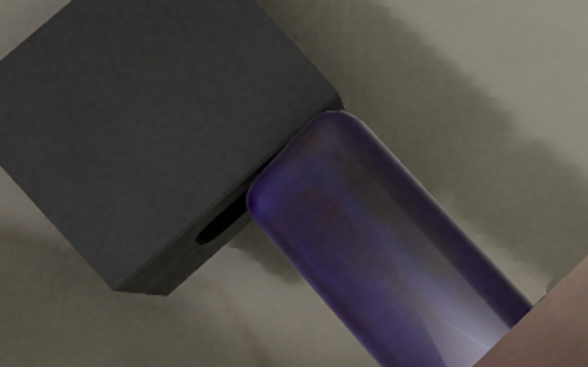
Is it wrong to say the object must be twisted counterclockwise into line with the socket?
Yes
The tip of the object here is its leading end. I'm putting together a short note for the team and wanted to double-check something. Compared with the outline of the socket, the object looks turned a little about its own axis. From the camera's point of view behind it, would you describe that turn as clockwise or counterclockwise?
Counterclockwise
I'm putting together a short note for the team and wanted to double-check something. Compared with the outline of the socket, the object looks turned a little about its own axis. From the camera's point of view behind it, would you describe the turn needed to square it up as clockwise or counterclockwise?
Clockwise
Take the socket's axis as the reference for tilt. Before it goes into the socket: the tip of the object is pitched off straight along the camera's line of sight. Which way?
Away from the lens
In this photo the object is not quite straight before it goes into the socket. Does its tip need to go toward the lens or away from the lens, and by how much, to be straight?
Toward the lens, 11°
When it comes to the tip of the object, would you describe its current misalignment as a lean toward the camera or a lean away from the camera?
Away
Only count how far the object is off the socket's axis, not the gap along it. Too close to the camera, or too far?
Too close.
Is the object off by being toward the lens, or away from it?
Toward the lens, 10.6 mm.
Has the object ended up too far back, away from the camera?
No
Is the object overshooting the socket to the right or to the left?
right
